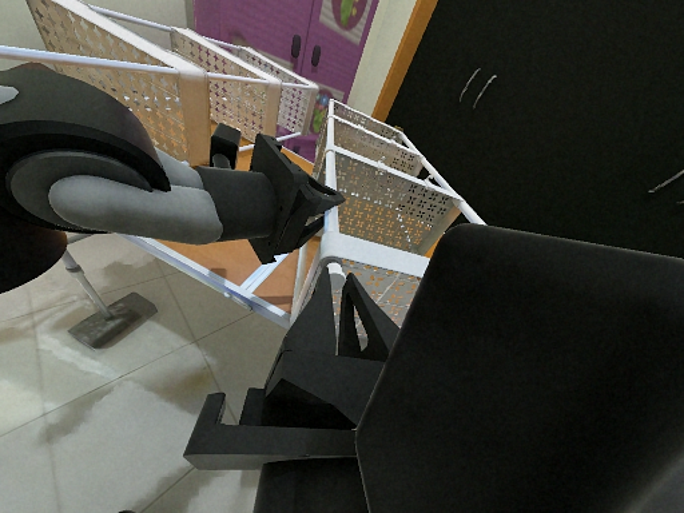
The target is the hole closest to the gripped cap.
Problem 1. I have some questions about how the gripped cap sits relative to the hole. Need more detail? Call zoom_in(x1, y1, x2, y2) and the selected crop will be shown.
zoom_in(270, 190, 410, 330)
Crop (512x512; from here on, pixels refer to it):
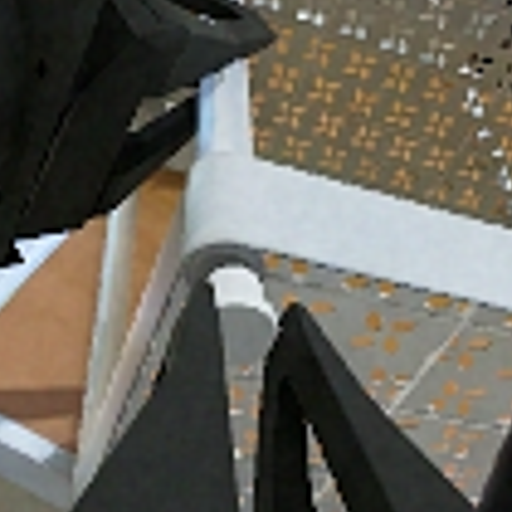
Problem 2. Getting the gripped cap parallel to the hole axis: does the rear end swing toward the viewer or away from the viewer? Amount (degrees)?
away, 7 deg
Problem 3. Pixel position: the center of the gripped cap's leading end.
[232, 287]
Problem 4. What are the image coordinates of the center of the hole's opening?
[224, 274]
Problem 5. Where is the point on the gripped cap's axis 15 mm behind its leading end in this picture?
[233, 333]
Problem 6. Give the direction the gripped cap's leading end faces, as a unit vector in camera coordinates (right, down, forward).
[-0.05, -0.60, 0.80]
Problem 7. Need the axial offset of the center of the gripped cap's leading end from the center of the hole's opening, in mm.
3 mm
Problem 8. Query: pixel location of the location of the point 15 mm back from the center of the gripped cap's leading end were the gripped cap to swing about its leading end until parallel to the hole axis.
[232, 339]
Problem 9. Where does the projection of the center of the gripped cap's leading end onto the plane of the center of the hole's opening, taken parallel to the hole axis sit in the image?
[232, 276]
